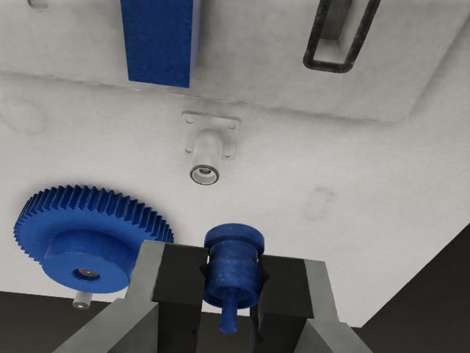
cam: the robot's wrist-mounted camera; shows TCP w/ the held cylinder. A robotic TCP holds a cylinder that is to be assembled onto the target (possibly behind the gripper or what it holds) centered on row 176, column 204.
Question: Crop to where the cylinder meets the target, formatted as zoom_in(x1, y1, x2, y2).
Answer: zoom_in(110, 93, 370, 353)
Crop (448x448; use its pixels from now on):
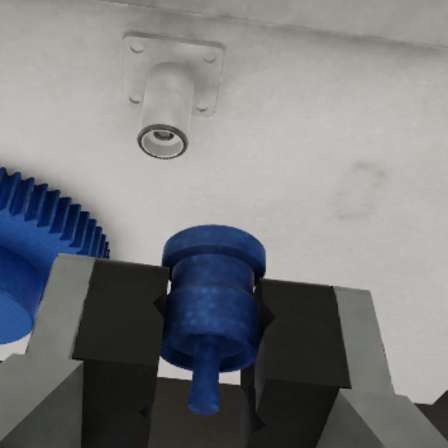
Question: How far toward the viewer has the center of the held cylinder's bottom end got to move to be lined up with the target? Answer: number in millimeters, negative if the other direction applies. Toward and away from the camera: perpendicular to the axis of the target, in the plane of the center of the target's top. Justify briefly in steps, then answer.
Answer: Leading end at [214, 251], target at [162, 144]
Gap along the axis ≈ 20.8 mm
Pushed straight on, it lands at [221, 140]
Its miss has a component of 9.9 px toward the viewer
Scale that way ≈ 4.05 px/mm
Offset = 9.9 / 4.05 = 2.4 mm
Final answer: -2.4
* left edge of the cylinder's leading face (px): [163, 246]
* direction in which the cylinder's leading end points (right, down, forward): [0.05, -0.75, 0.66]
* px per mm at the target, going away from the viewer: 4.0
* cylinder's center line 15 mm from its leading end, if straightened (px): [208, 353]
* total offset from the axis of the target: 9.8 mm
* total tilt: 0°
